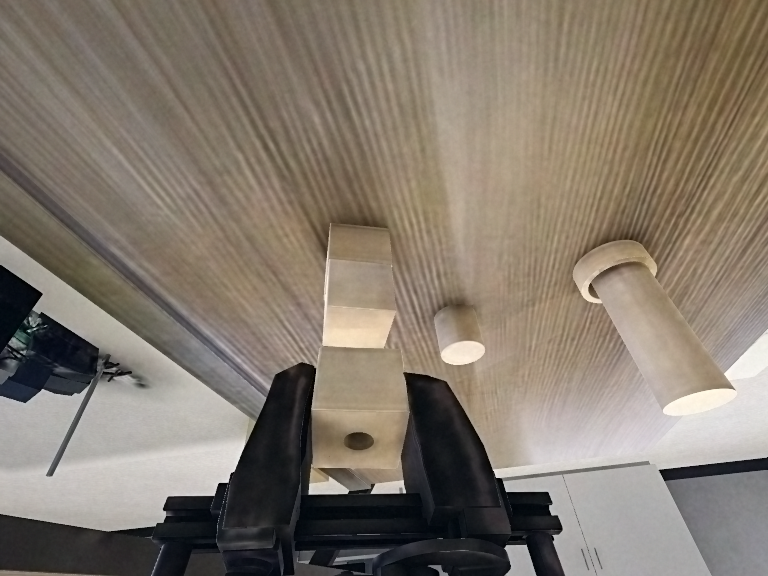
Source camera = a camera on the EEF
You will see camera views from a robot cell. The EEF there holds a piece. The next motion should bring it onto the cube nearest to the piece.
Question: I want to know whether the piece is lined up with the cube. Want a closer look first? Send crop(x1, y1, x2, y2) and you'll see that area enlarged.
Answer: crop(230, 220, 500, 490)
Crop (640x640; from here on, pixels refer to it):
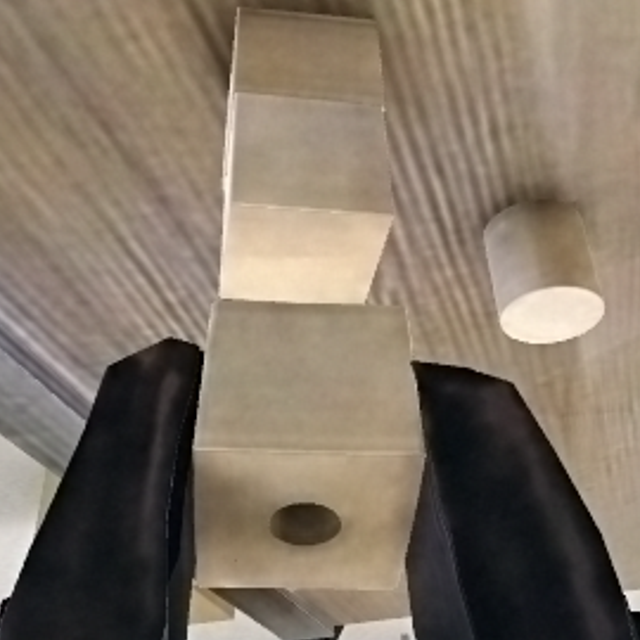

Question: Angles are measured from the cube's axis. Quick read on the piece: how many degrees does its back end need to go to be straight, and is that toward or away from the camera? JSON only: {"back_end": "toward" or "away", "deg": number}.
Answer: {"back_end": "away", "deg": 15}

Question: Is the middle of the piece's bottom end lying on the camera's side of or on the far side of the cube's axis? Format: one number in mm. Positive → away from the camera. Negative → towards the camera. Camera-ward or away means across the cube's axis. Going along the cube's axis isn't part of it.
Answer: -9.7

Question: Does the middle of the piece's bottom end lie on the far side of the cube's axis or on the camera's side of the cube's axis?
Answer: Camera's side

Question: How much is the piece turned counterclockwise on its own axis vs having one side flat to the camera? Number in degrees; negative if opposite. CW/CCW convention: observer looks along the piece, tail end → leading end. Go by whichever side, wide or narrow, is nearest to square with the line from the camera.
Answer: -4

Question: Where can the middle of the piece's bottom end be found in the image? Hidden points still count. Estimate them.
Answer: (303, 369)

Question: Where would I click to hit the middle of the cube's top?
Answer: (302, 260)

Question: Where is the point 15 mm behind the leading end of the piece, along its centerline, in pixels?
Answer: (303, 447)

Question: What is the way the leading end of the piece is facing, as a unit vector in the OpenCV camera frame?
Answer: [-0.05, -0.56, 0.83]

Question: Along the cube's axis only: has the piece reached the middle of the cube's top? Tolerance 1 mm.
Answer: No

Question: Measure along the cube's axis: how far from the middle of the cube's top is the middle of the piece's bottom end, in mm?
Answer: 27.4 mm

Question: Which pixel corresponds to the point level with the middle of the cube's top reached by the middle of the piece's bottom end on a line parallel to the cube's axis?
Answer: (302, 229)

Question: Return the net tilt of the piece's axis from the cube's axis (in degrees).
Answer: 15
